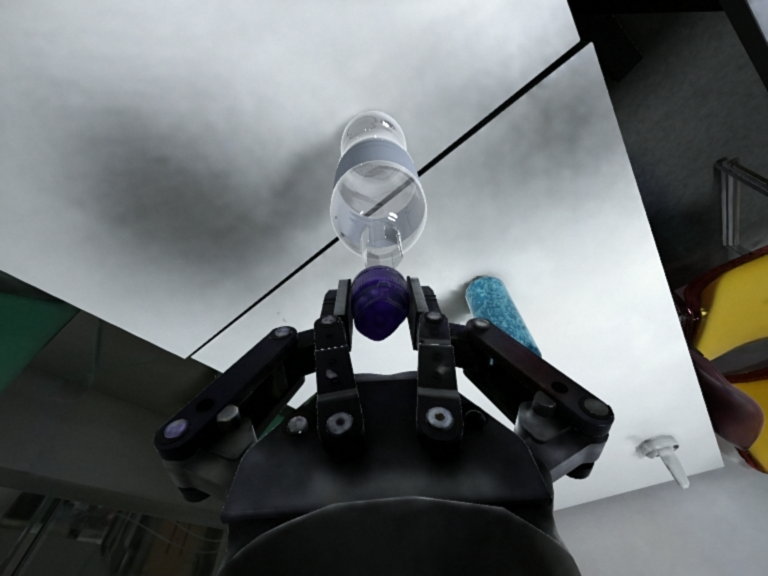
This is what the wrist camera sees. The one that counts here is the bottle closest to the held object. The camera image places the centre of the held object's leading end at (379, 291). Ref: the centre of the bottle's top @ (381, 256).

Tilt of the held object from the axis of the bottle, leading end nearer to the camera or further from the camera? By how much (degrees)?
11° further
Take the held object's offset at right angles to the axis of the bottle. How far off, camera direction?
3.1 mm too far from the camera.
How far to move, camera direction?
3.1 mm toward the camera.
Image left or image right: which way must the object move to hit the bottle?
Image right
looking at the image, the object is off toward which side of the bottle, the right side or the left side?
the left side
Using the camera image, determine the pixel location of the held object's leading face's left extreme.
(349, 293)
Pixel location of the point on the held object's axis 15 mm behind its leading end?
(380, 306)
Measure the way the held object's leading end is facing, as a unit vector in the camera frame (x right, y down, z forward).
[-0.04, -0.48, 0.88]
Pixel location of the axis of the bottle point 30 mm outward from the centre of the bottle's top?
(384, 287)
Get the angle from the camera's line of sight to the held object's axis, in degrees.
29
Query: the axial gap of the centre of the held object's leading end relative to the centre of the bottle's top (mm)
29.9
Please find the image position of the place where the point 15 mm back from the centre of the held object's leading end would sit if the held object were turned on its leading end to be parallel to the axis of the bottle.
(380, 310)
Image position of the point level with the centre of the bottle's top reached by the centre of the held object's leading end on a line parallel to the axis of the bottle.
(377, 260)
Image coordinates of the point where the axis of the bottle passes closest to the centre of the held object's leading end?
(384, 287)
